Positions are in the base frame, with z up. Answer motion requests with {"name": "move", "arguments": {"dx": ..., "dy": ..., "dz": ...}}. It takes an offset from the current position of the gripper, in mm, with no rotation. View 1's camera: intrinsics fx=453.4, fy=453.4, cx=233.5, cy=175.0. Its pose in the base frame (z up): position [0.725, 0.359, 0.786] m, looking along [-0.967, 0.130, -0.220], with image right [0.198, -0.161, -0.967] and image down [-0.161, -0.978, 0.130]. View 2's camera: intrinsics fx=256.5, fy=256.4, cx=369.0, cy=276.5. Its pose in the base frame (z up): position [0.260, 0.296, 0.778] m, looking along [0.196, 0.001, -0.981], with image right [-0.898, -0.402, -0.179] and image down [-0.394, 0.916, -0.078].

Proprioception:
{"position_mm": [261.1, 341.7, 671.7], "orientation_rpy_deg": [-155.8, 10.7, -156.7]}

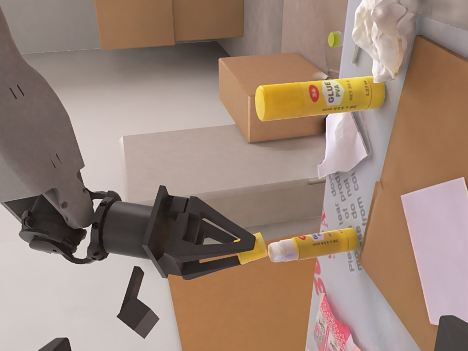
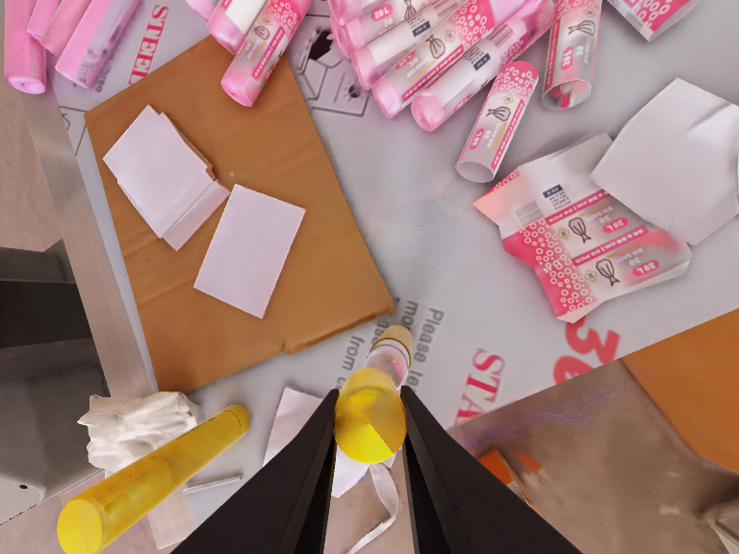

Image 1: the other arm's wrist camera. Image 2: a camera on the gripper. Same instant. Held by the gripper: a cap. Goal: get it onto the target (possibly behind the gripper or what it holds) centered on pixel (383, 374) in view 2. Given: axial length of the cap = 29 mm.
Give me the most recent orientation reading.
[-155.8, 10.7, -156.7]

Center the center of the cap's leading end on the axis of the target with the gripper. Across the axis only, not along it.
{"name": "move", "arguments": {"dx": -1.5, "dy": -10.7, "dz": 0.0}}

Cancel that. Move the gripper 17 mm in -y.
{"name": "move", "arguments": {"dx": 0.0, "dy": -17.0, "dz": 0.0}}
